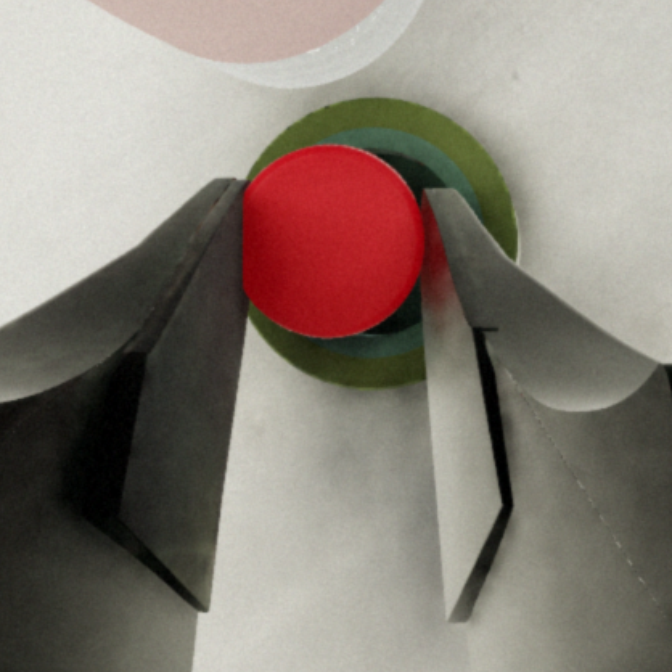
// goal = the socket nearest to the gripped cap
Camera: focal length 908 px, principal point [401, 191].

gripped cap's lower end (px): [331, 236]

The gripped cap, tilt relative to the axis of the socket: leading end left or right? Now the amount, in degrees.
left, 10°

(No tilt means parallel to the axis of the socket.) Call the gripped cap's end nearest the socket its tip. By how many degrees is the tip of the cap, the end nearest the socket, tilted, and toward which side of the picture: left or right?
10° to the left

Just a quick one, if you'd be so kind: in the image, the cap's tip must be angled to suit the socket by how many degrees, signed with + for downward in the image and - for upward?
+8°

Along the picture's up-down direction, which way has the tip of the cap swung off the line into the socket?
Upward
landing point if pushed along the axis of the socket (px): [346, 240]
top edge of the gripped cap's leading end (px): [331, 144]
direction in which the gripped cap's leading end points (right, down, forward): [-0.03, -0.04, 1.00]
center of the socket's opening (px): [369, 241]
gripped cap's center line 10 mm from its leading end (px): [328, 241]

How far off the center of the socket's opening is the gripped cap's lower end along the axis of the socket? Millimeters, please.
Can't tell exactly from nearly end-on: roughly 0 to 16 mm. A side view would settle it.
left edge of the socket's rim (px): [278, 241]
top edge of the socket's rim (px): [370, 148]
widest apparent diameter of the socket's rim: 189 px
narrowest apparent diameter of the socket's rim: 183 px
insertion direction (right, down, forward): [0.15, 0.11, 0.98]
